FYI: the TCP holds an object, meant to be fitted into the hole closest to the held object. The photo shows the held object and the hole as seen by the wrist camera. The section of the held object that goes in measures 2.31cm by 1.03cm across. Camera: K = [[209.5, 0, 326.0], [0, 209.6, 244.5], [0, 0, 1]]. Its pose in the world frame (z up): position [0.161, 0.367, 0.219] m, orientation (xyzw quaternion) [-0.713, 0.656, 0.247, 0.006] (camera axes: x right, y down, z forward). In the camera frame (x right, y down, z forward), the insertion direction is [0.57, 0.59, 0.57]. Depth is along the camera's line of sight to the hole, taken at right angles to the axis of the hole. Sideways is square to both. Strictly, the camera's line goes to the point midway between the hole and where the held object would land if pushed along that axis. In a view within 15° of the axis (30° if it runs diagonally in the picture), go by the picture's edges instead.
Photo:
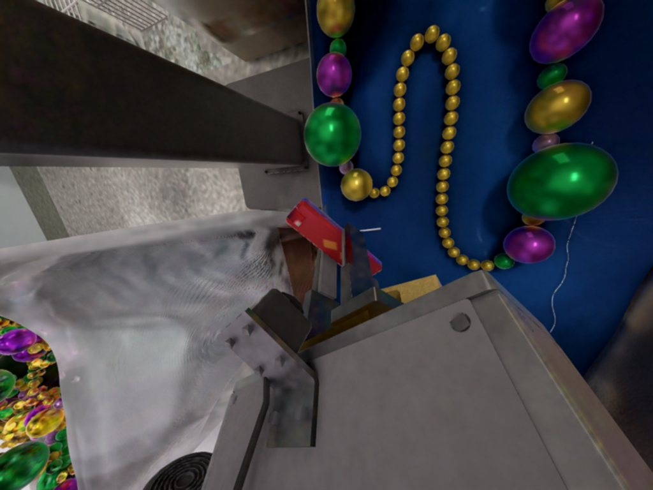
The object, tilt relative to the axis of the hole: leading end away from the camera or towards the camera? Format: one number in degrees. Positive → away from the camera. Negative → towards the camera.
-18
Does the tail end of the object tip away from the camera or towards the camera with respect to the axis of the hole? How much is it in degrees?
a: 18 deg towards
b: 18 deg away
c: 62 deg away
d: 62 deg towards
b
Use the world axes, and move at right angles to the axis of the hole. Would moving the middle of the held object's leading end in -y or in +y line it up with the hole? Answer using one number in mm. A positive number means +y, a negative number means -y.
-1.5
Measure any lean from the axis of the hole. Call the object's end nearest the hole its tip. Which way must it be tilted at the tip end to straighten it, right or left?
left
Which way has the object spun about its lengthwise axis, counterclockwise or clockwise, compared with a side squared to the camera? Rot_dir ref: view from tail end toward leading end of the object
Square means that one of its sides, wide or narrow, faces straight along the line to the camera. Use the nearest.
Clockwise
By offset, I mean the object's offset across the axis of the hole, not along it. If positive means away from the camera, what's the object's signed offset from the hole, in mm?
+8.6 mm
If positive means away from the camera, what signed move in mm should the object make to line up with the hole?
-8.6 mm
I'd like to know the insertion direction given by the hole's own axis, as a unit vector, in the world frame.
[-0.74, -0.43, -0.51]
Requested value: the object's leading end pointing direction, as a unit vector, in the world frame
[-0.65, -0.69, -0.31]
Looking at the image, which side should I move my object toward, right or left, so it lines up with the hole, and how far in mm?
Left, 6.7 mm
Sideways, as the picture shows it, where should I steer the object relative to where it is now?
Further left
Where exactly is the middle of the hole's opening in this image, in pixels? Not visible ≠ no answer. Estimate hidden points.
[385, 300]
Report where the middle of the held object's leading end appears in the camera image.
[372, 273]
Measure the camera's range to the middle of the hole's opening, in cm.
19.0 cm
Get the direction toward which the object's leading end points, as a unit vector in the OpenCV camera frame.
[0.75, 0.61, 0.27]
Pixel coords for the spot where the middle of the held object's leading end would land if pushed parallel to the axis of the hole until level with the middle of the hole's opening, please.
[385, 288]
